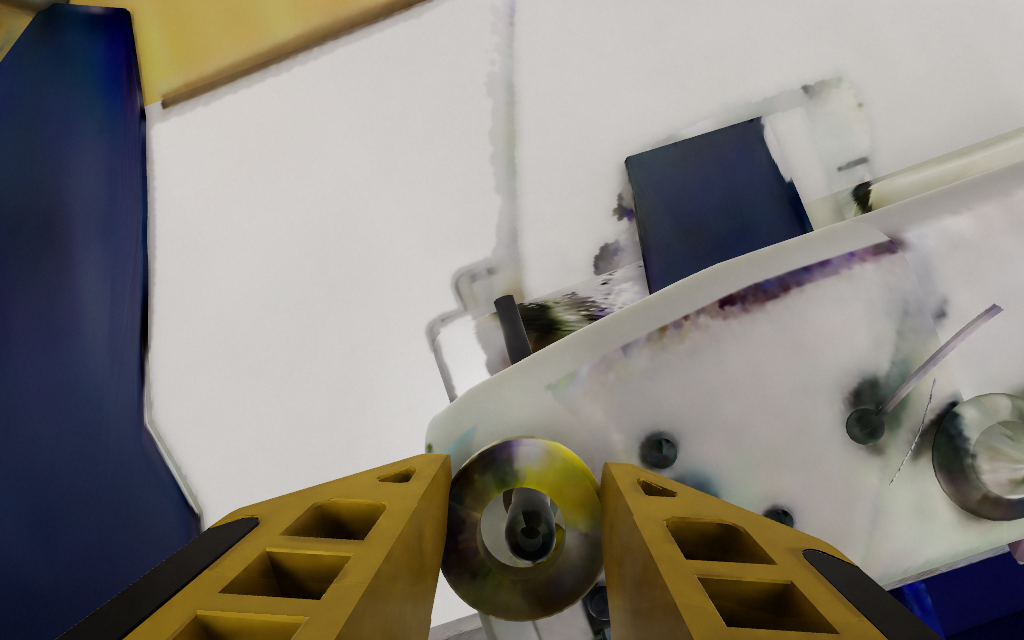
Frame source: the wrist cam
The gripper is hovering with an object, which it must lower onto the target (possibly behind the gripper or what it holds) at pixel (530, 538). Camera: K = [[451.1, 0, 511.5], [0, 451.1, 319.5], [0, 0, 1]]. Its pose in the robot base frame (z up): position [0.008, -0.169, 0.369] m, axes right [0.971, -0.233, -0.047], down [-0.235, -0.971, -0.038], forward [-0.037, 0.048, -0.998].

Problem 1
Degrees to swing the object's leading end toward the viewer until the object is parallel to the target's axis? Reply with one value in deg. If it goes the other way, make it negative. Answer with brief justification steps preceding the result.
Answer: If it were straight, the object would be seen about 22° from end-on
It's seen about 21° from end-on
Its rear end leans 22 - 21 = 1° toward the viewer, so its leading end points away from the viewer
So: 1

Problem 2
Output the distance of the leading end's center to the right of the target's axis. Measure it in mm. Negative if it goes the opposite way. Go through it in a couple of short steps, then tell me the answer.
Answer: Leading end at (520, 522), target at (530, 538)
Gap along the axis ≈ 2.3 mm
Pushed straight on, it lands at (521, 517)
Its miss has a component of 10.6 px to the left
Scale that way ≈ 4.63 px/mm
Offset = 10.6 / 4.63 = 2.3 mm
So: -2.3

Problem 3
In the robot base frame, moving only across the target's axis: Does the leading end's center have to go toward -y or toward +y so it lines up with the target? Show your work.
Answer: Move to the right ≈ 2.3 mm, along [0.96, -0.27, 0.00]
Move away from the viewer ≈ 4.3 mm, along [-0.27, -0.96, 0.00]
y: 2.3 × -0.27 + 4.3 × -0.96 = -4.7 mm
So: -y

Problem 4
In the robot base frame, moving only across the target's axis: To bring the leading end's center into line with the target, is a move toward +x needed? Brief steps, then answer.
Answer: Move to the right ≈ 2.3 mm, along [0.96, -0.27, 0.00]
Move away from the viewer ≈ 4.3 mm, along [-0.27, -0.96, 0.00]
x: 2.3 × 0.96 + 4.3 × -0.27 = 1.0 mm
So: yes

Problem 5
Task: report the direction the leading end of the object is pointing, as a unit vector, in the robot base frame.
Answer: [0.00, -0.02, -1.00]

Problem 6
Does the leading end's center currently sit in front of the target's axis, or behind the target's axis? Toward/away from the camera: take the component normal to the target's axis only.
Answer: in front

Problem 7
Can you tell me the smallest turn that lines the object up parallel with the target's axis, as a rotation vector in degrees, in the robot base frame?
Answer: [1, 0, 0]

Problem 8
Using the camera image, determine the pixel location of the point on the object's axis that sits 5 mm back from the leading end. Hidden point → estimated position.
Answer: (520, 531)

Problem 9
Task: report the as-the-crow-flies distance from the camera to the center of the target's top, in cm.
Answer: 10.8 cm

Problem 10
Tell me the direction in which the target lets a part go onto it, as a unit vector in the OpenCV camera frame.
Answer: [0.05, 0.04, 1.00]

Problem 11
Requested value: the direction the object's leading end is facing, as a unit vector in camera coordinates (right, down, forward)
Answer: [0.05, 0.05, 1.00]

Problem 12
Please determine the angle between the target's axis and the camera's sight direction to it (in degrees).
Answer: 24

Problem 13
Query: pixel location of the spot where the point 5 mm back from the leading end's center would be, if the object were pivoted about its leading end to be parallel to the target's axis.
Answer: (520, 532)

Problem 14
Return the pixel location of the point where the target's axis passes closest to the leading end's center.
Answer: (530, 543)
